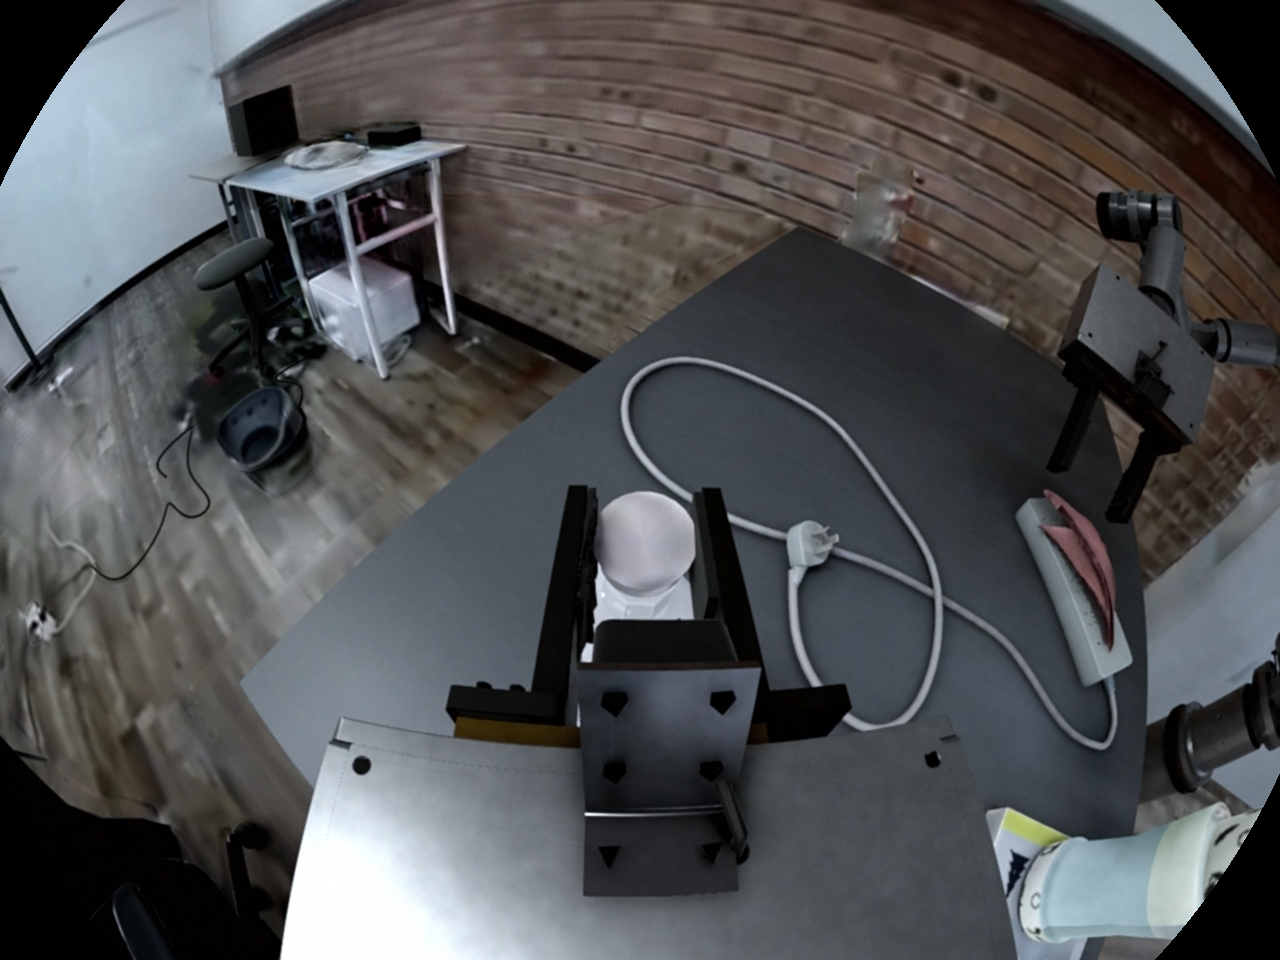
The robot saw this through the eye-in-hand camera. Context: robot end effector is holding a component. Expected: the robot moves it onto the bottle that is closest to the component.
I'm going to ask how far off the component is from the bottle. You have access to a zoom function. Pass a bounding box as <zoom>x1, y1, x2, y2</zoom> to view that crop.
<zoom>590, 540, 720, 670</zoom>
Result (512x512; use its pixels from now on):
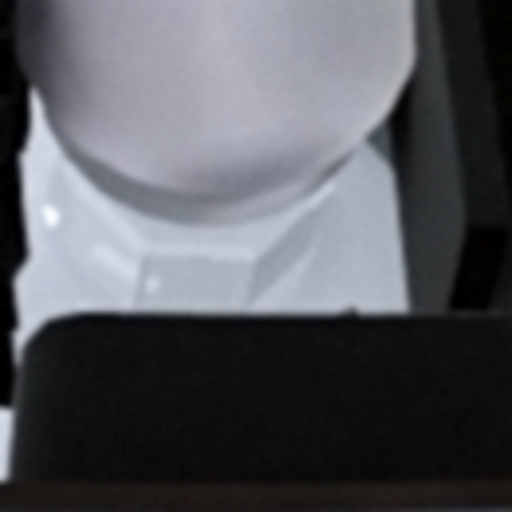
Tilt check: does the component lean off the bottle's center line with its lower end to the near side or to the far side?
Far side
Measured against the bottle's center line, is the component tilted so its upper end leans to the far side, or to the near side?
Near side
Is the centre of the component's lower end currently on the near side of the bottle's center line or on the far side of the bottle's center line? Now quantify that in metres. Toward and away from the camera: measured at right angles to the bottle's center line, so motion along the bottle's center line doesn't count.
Far side, 0.0052 m
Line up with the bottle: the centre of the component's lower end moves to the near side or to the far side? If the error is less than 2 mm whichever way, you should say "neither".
Near side
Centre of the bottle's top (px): (197, 135)
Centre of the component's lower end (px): (207, 60)
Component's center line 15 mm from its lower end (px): (215, 1)
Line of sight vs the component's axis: 19°
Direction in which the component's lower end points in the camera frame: [-0.04, 0.47, 0.88]
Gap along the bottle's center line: 0.0048 m
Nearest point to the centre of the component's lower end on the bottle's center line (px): (202, 110)
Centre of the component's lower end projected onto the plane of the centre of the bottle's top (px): (202, 85)
